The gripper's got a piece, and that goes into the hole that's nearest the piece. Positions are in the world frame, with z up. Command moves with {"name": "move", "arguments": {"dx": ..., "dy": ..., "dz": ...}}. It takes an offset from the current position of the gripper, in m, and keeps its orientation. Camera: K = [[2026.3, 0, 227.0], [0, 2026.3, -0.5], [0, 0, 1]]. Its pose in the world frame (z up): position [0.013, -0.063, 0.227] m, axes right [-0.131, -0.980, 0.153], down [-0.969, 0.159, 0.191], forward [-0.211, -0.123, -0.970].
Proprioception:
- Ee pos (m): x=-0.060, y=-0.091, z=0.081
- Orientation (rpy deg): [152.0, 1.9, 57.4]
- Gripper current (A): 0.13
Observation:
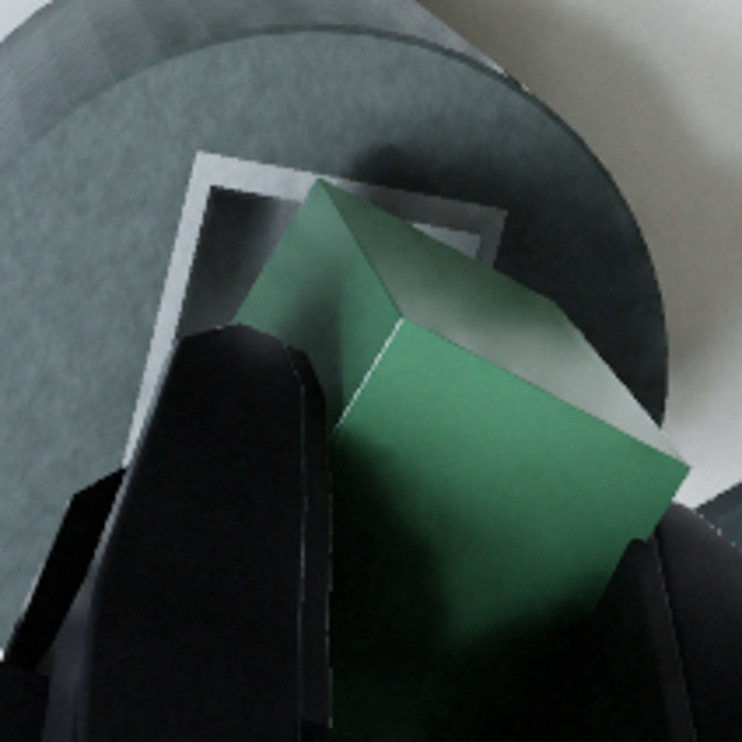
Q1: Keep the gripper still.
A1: {"name": "move", "arguments": {"dx": 0.000, "dy": 0.000, "dz": 0.000}}
